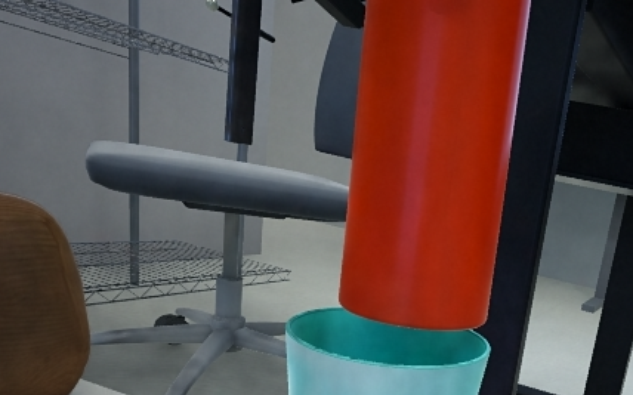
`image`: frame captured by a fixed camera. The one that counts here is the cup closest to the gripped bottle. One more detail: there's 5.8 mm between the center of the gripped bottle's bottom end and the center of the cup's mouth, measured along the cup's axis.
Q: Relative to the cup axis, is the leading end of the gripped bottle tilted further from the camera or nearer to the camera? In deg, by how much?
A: Nearer, 2°
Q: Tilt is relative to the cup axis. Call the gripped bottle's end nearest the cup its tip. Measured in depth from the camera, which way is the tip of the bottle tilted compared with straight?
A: Toward the camera
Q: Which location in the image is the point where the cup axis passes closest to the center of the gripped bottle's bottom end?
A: [396, 310]
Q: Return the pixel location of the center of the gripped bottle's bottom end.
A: [414, 313]
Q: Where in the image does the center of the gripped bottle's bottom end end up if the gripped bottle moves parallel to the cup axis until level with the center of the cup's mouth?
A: [411, 335]
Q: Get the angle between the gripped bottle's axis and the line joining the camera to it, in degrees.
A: 78°
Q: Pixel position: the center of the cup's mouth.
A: [393, 333]
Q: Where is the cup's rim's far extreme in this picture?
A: [397, 310]
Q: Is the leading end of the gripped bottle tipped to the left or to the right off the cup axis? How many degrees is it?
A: 0°
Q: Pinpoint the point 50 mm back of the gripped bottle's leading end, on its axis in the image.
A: [440, 97]
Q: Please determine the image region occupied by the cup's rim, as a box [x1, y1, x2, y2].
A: [290, 308, 486, 365]
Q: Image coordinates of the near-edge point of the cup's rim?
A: [388, 363]
